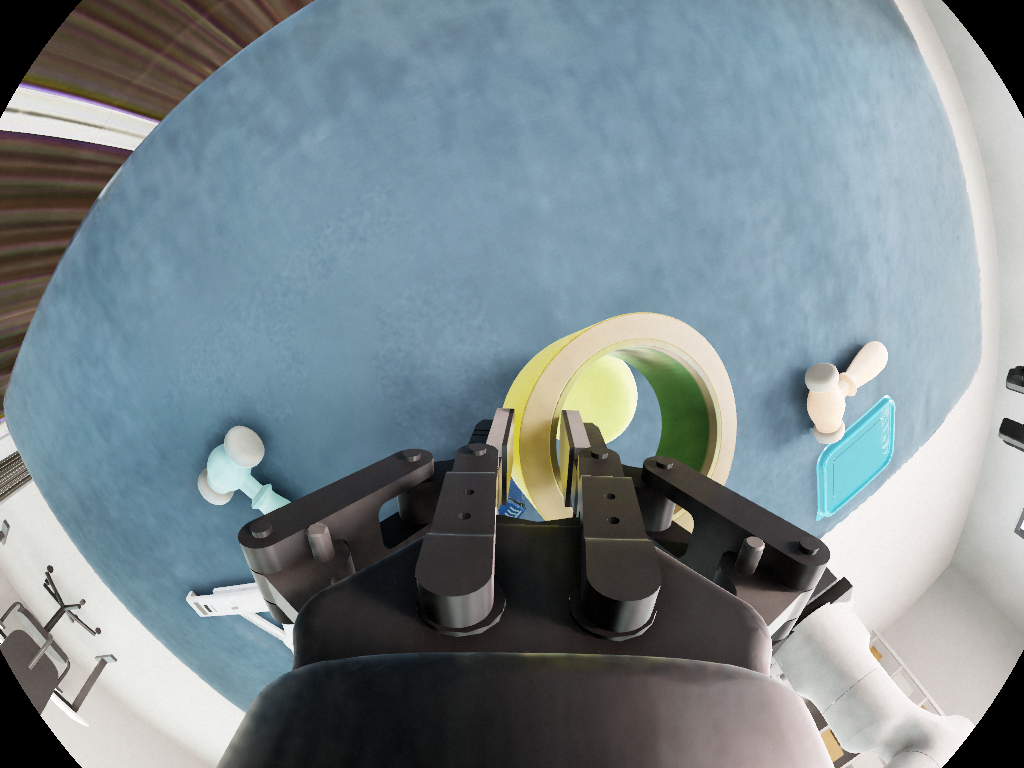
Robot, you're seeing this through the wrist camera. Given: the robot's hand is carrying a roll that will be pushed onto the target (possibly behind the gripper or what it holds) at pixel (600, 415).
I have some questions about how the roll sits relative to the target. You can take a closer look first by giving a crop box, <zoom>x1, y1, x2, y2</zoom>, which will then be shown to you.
<zoom>490, 290, 760, 560</zoom>
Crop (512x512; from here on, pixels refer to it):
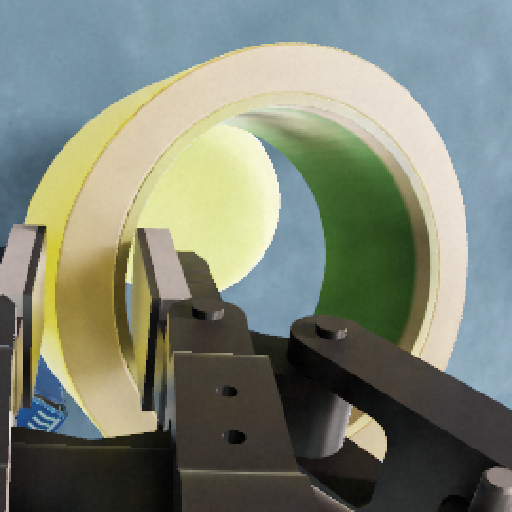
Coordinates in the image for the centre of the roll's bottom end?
(207, 260)
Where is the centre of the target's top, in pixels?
(208, 237)
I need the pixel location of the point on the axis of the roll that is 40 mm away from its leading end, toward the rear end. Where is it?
(275, 276)
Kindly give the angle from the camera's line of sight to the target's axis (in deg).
28°
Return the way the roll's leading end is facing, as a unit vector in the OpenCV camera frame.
[-0.17, 0.01, 0.98]
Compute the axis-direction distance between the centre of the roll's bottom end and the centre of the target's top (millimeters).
17 mm
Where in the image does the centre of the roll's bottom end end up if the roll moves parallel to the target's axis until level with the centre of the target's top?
(191, 237)
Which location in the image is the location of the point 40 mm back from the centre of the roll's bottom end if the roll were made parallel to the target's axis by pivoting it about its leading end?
(255, 331)
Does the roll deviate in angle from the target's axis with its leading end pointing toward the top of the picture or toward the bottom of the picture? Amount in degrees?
down, 18°
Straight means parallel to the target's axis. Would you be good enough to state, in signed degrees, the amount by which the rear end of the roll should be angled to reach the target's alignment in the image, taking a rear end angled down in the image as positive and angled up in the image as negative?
+18°
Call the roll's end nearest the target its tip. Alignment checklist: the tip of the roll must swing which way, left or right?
right
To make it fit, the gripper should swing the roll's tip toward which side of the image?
Right
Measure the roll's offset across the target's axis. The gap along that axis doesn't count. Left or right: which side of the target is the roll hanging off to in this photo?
left
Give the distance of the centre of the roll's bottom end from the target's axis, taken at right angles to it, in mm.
5 mm
